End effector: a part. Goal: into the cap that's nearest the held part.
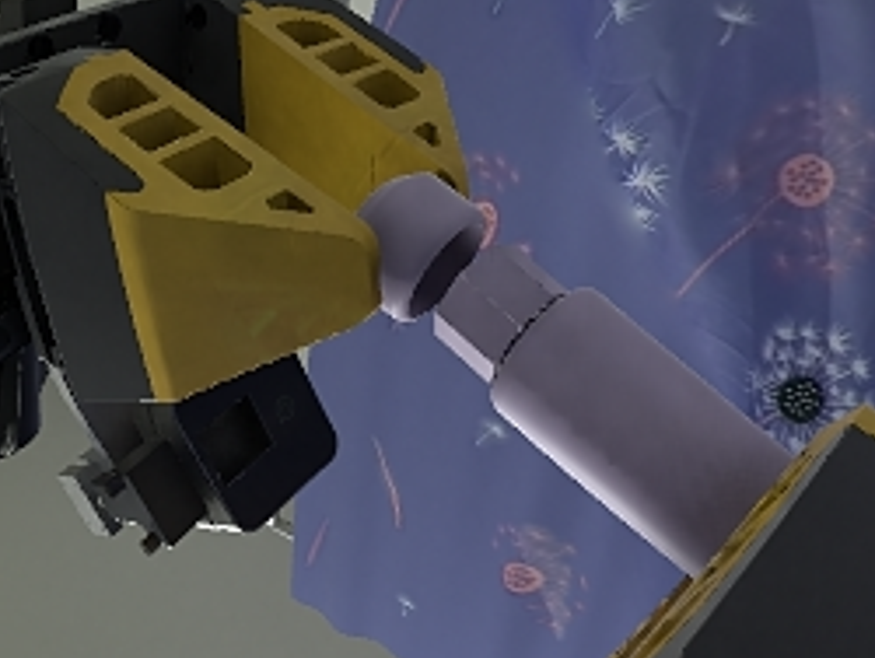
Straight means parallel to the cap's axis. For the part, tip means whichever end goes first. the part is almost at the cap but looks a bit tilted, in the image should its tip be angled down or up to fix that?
its tip should be angled down.
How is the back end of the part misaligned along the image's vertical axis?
Tilted down
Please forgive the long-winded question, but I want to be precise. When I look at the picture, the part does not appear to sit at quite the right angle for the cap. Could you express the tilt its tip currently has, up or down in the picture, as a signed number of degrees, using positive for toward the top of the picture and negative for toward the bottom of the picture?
+4°
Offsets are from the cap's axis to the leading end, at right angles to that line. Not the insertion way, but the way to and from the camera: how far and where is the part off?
10.0 mm too close to the camera
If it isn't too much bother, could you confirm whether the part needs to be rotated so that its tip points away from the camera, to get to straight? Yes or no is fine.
No
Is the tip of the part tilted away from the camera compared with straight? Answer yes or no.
yes
